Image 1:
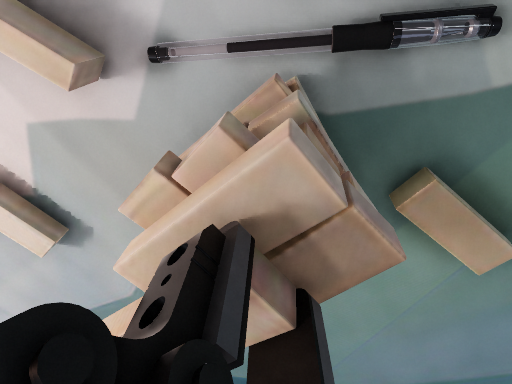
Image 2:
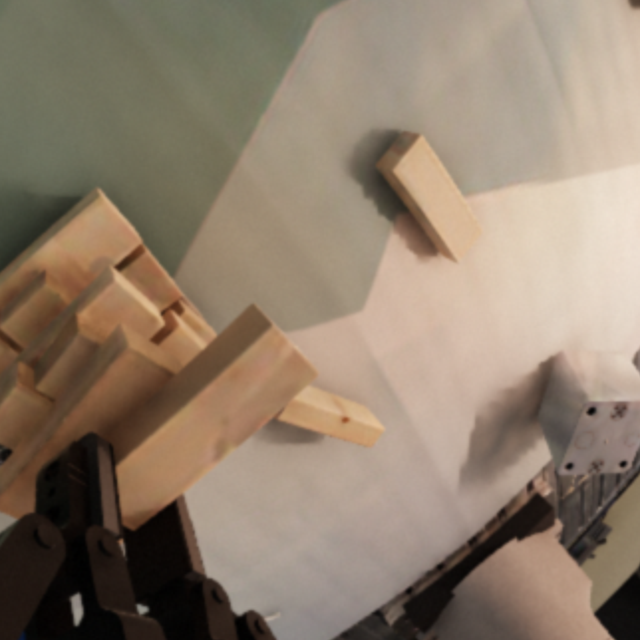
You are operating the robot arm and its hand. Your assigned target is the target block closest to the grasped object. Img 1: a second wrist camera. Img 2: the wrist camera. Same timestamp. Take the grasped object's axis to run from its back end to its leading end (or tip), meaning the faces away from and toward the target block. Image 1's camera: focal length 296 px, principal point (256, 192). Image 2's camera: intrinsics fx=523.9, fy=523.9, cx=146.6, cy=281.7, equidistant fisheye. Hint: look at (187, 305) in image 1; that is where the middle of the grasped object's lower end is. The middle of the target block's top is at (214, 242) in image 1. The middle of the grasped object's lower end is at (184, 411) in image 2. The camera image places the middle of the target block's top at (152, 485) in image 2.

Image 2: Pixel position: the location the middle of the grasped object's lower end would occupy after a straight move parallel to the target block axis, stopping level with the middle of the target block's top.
(183, 409)

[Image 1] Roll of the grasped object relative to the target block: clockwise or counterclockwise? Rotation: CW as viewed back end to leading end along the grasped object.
clockwise

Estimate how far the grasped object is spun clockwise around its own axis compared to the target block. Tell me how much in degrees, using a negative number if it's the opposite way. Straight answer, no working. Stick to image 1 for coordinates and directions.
2

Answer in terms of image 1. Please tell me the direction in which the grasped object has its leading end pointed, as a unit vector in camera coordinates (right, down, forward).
[0.10, -0.52, 0.85]

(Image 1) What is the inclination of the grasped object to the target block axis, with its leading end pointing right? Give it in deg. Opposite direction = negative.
0

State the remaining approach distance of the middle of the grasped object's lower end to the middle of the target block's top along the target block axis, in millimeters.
1.0 mm

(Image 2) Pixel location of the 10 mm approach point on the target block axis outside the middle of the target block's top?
(159, 506)

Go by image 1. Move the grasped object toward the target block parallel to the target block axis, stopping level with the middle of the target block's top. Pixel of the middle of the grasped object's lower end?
(188, 303)

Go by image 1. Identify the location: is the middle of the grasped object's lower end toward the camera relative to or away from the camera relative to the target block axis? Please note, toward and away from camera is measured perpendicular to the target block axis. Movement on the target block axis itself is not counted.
away

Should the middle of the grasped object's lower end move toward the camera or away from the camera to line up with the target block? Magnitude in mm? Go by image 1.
toward, 31.4 mm

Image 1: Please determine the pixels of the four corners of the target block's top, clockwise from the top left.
(109, 269), (290, 133), (352, 207), (167, 310)

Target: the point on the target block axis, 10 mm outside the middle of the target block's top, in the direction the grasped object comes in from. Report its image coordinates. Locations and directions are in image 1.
(205, 267)

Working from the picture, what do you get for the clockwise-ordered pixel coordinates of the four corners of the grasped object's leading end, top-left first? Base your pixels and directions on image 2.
(70, 467), (252, 300), (299, 349), (126, 500)

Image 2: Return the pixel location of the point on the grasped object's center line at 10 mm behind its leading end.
(193, 431)
